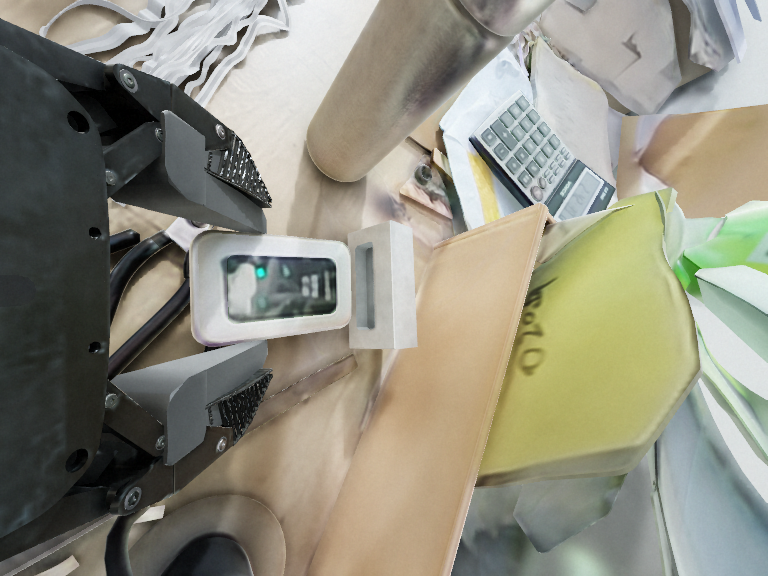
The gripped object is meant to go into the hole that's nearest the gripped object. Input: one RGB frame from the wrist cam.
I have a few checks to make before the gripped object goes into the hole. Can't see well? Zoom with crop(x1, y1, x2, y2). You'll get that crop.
crop(160, 150, 450, 440)
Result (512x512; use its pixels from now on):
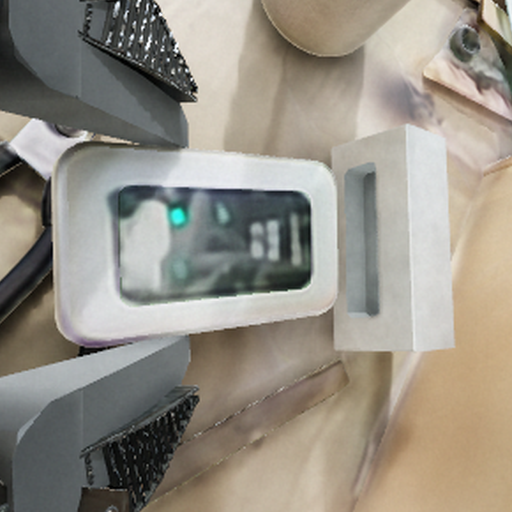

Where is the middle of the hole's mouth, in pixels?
(361, 239)

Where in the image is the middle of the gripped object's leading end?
(330, 237)

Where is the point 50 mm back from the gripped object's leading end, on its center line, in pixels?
(212, 240)

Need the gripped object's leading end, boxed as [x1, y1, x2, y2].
[319, 174, 341, 299]

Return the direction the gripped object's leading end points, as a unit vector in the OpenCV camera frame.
[0.75, -0.03, 0.66]

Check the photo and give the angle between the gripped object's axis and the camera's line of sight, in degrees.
56 degrees

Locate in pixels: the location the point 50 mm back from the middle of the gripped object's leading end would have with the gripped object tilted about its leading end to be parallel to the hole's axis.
(222, 224)

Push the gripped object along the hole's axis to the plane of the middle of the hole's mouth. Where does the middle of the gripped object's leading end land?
(348, 239)

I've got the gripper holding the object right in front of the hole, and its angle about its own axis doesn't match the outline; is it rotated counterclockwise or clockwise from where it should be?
It's rotated 7° clockwise from where it should be.

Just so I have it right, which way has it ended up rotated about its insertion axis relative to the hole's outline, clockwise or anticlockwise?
Clockwise

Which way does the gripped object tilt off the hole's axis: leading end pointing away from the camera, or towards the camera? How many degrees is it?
towards, 8 degrees

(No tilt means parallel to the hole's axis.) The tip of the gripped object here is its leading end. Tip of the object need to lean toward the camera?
No

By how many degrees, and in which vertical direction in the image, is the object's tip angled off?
7° up

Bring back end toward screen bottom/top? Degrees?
Toward screen top, 7°

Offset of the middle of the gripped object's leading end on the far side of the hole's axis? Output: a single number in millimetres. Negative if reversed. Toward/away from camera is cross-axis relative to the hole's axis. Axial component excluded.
7.7

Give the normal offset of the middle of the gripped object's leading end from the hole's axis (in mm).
7.7 mm
